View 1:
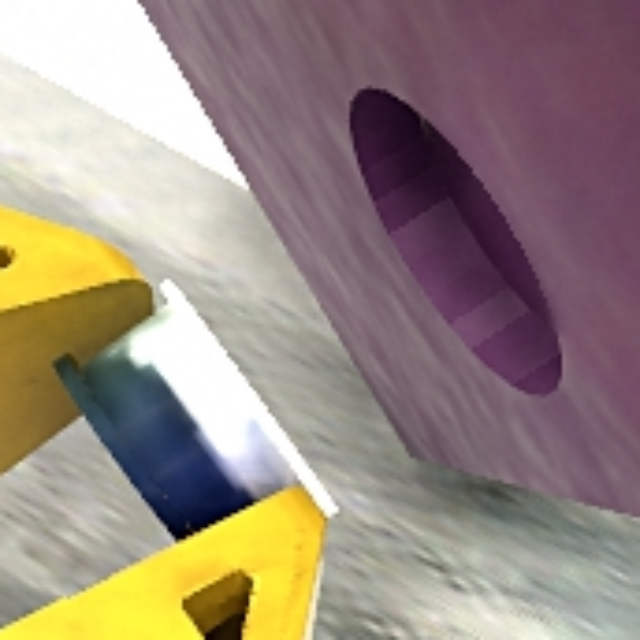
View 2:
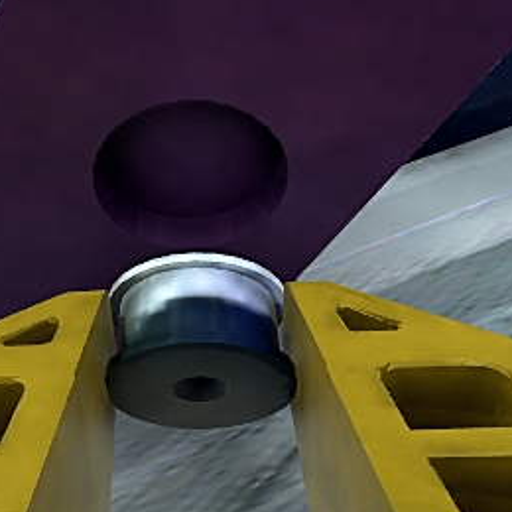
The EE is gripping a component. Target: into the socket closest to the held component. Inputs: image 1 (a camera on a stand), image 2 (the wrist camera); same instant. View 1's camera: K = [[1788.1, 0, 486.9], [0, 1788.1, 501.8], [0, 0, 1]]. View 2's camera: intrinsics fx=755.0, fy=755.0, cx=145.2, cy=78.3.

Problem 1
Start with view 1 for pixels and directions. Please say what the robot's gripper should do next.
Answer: Tilt the component's rear end 3° toward the top of the picture and 9° toward the viewer, pivoting on its leading end. Move the component 3.2 mm toward the viewer. Then push it straight in.
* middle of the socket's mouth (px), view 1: x=452, y=246
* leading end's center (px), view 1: x=254, y=395
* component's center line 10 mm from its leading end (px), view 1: x=148, y=471
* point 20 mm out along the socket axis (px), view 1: x=239, y=383
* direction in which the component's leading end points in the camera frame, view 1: [0.80, -0.59, 0.08]
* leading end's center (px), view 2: x=197, y=303
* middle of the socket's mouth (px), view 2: x=190, y=179
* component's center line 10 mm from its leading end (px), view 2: x=199, y=382
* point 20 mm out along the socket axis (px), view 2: x=195, y=291
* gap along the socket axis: 19.0 mm
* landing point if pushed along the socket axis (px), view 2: x=191, y=197
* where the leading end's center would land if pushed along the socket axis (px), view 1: x=451, y=268
